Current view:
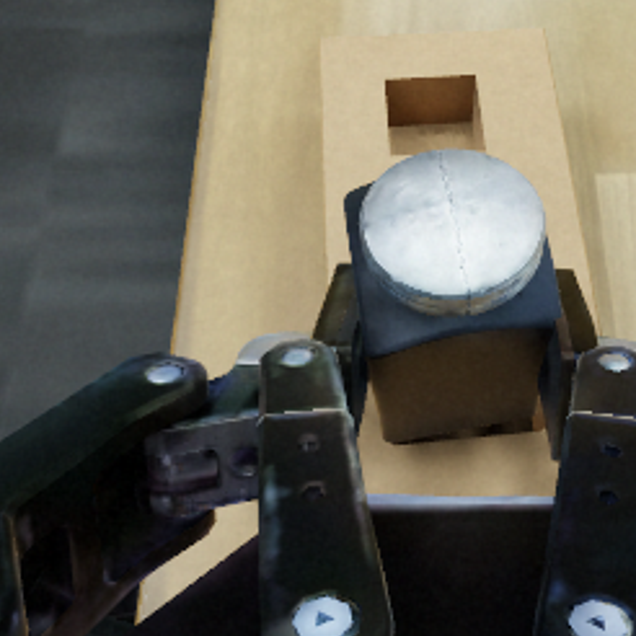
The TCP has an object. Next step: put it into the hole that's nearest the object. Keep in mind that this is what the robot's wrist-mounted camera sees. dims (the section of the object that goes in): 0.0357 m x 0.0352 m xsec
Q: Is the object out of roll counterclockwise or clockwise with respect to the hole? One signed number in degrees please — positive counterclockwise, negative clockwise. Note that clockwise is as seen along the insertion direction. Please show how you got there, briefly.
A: Across its bottom, its midline runs from (371,371) to (521,345)
Matched to the hole, that would run from (371,365) to (522,352)
So it's rolled about 5° counterclockwise
Answer: +5
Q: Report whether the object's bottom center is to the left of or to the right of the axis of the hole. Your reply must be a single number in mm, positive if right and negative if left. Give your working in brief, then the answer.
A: Bottom at (447,358), hole at (460,362)
Gap along the axis ≈ 1.1 mm
Pushed straight in, it lands at (447,360)
Its miss has a component of 12.7 px left
Scale that way ≈ 4.28 px/mm
Offset = 12.7 / 4.28 = 3.0 mm
Answer: -3.0
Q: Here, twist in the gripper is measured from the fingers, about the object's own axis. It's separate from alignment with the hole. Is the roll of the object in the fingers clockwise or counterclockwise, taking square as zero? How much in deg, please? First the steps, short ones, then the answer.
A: Across its bottom, its midline runs from (371,371) to (521,345)
Square in the fingers, that would run from (371,356) to (523,360)
So it's rolled about 12° counterclockwise
Answer: 12° counterclockwise
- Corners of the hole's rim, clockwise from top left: (377,298), (527,286), (548,430), (386,446)
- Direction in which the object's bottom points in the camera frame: [-0.07, 0.49, 0.87]
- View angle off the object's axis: 21°
